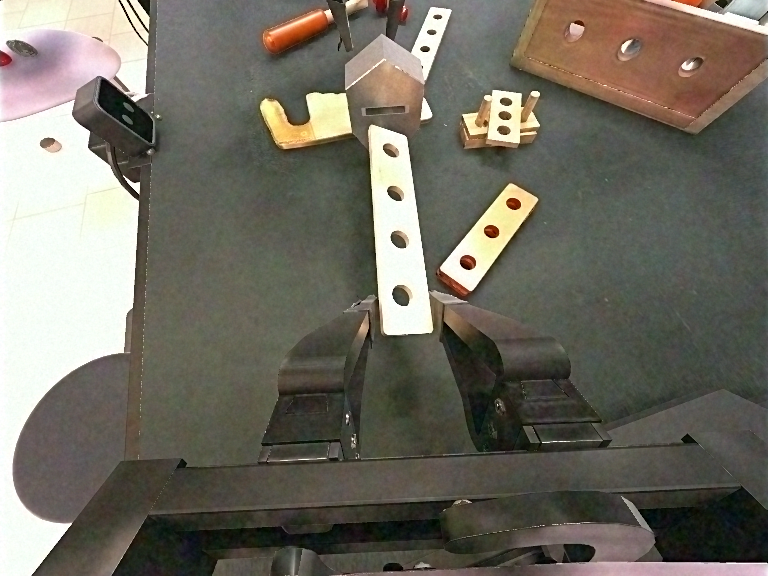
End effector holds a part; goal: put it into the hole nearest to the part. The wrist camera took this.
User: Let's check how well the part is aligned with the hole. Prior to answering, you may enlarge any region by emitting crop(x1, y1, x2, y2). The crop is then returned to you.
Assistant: crop(280, 20, 490, 230)
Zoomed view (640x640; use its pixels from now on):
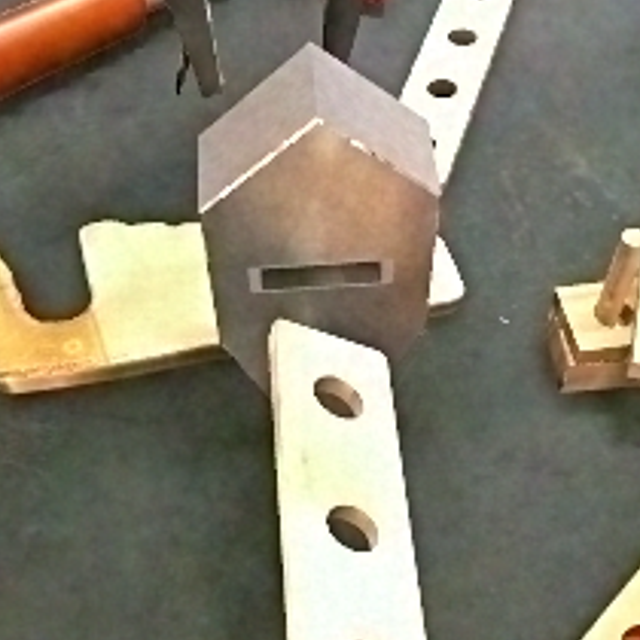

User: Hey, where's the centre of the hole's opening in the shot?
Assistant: (321, 275)

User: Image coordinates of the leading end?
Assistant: (328, 343)

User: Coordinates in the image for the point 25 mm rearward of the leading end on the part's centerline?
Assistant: (336, 420)

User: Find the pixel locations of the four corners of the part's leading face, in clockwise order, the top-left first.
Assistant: (275, 315), (385, 352), (376, 368), (268, 333)

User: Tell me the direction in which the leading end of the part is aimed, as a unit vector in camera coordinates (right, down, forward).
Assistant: [-0.07, -0.93, 0.35]

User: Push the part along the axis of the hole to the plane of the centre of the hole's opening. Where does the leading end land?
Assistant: (323, 288)

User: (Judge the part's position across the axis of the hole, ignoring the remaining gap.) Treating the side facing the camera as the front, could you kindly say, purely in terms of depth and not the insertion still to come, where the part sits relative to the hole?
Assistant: Behind it

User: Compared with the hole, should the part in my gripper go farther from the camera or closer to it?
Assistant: It should go closer to the camera.

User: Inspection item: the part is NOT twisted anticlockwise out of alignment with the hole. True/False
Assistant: True
